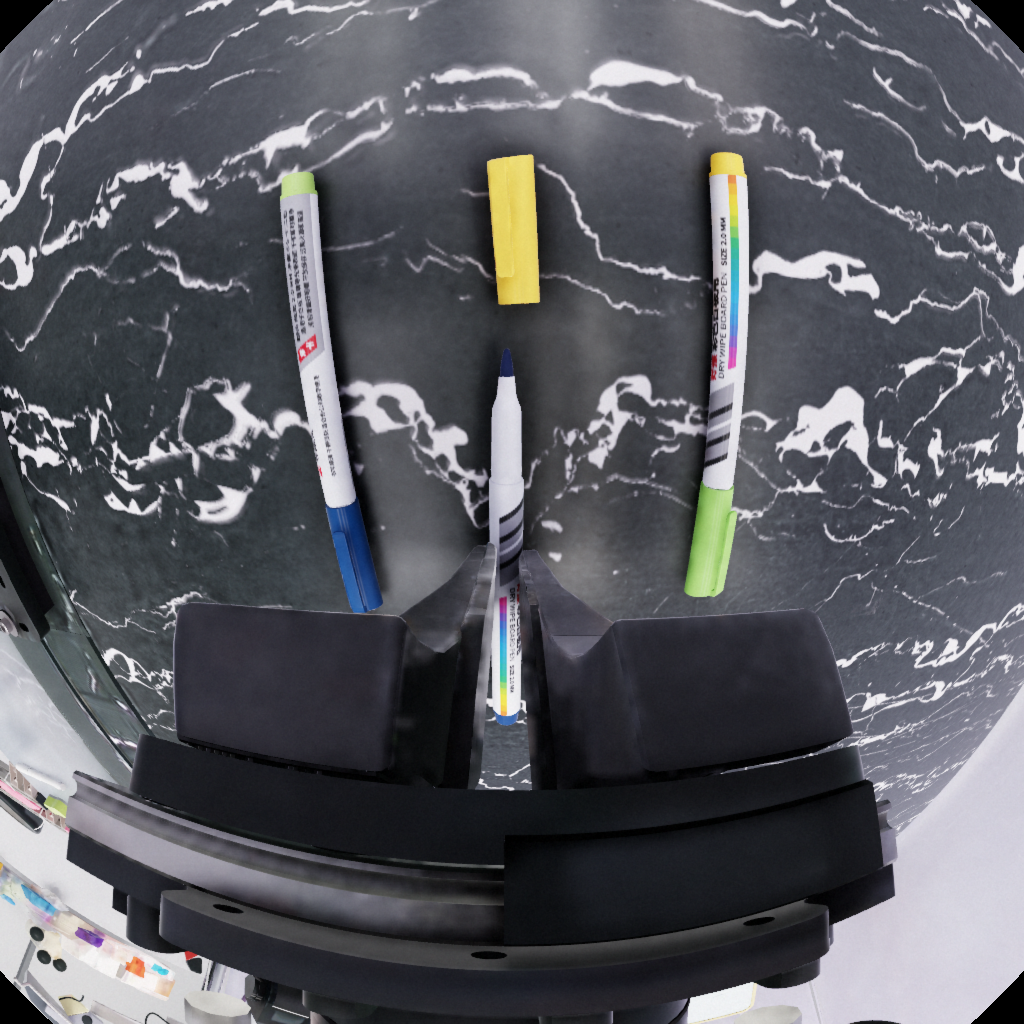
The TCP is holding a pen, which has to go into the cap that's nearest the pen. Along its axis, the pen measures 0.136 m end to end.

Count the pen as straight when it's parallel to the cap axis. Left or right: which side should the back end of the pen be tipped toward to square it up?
Right
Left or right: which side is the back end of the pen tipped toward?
Left
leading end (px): x=506, y=348
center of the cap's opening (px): x=519, y=303
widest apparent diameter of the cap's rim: 35 px
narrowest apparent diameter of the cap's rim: 1 px
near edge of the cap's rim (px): x=519, y=303
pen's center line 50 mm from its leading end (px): x=506, y=520
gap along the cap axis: 12 mm
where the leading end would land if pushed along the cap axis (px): x=503, y=304
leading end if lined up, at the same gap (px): x=521, y=346
